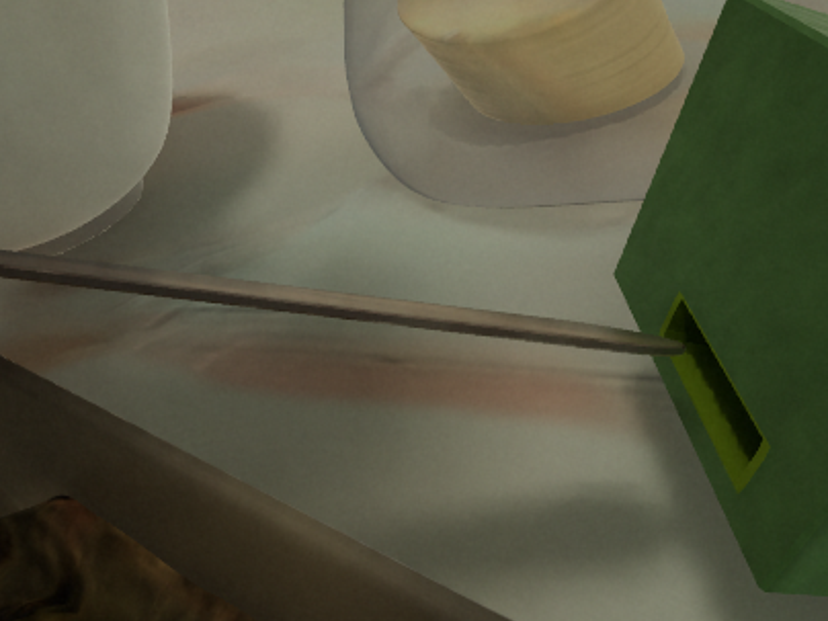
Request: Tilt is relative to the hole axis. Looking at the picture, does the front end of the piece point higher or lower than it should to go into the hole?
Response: higher
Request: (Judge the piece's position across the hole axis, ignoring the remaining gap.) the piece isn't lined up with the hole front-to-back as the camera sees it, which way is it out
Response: forward, toward the camera
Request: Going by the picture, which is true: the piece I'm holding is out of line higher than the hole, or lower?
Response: higher
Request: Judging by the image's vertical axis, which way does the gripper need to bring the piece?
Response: Down
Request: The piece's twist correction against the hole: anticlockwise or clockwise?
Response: The twist correction is clockwise.
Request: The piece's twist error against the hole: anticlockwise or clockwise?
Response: The twist error is anticlockwise.
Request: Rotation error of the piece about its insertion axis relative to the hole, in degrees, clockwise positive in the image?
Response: -28
